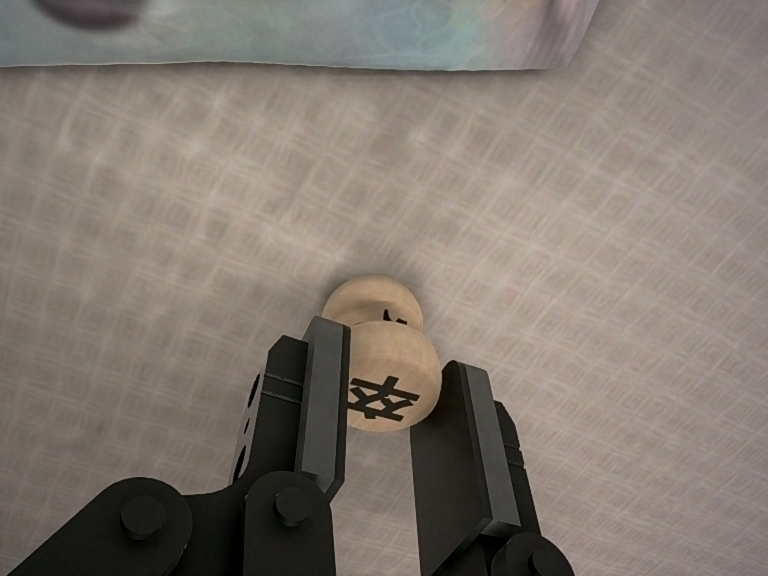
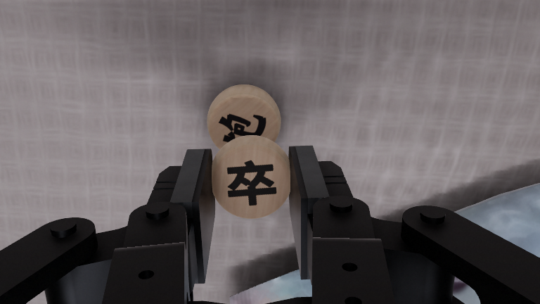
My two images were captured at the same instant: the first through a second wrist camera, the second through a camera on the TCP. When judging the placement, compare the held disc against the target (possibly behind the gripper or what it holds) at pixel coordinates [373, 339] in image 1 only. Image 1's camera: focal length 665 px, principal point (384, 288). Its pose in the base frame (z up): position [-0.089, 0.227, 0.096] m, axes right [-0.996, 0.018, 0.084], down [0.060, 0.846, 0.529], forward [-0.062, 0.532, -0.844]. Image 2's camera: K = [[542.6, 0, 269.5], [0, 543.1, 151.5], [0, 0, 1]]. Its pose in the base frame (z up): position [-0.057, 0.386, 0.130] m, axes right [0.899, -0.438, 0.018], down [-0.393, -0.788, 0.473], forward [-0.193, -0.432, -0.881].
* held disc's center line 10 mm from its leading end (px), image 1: (380, 395)

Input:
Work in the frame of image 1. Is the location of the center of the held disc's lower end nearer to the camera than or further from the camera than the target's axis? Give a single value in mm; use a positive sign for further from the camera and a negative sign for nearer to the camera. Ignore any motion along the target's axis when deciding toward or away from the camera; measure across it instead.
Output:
-6.9

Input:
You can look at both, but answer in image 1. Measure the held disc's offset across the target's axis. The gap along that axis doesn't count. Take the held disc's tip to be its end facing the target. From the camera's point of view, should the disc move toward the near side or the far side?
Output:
Toward the far side.
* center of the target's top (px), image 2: (243, 128)
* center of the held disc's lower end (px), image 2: (251, 170)

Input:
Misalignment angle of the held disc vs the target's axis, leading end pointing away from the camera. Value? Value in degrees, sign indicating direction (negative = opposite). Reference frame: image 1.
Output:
-8

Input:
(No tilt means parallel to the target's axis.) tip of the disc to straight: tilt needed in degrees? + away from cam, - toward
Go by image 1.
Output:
+8°
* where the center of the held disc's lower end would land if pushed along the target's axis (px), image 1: (375, 314)
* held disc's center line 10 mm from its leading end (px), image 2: (251, 182)
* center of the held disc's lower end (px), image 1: (380, 357)
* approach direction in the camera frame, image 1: [-0.08, -0.53, 0.84]
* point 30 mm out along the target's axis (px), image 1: (384, 430)
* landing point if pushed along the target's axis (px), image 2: (252, 146)

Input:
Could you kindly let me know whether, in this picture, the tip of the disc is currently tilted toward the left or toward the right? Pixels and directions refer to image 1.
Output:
The tip is tilted toward the right.

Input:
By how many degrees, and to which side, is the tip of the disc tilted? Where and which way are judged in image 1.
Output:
6° to the right

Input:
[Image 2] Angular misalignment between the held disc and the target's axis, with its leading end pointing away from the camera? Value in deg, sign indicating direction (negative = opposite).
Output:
10

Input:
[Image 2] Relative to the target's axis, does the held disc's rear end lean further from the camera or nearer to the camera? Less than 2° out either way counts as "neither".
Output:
nearer
